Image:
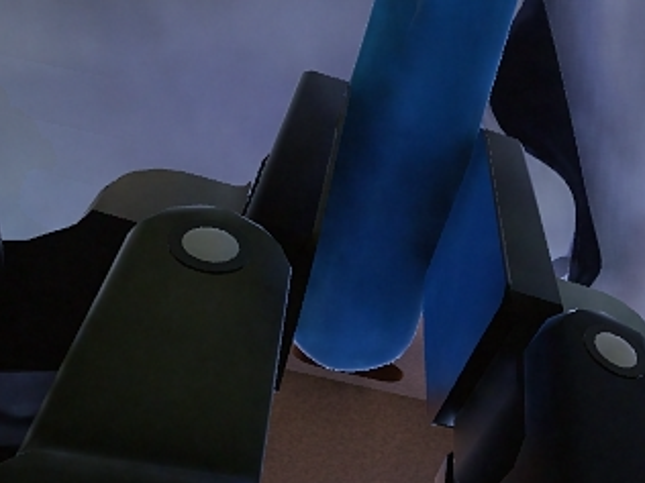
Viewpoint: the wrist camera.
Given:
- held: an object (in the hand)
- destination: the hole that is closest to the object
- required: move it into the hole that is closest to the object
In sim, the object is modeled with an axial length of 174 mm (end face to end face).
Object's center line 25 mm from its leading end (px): (368, 254)
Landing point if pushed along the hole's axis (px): (328, 390)
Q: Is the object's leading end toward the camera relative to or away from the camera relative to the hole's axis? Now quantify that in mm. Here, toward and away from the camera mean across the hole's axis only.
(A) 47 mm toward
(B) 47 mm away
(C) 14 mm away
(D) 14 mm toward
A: D
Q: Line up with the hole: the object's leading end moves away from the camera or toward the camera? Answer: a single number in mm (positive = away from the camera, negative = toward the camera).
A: +14
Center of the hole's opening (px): (348, 362)
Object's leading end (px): (334, 365)
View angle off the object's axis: 47°
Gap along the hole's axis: 6 mm
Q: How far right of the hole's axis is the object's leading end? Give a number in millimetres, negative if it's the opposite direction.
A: -3
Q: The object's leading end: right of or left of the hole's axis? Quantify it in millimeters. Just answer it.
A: Left, 3 mm
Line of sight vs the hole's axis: 63°
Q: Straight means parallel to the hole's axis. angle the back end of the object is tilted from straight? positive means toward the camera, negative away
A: +15°
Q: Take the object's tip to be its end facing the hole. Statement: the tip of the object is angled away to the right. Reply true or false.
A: false
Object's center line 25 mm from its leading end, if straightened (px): (368, 237)
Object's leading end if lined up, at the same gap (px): (355, 339)
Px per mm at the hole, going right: 4.6
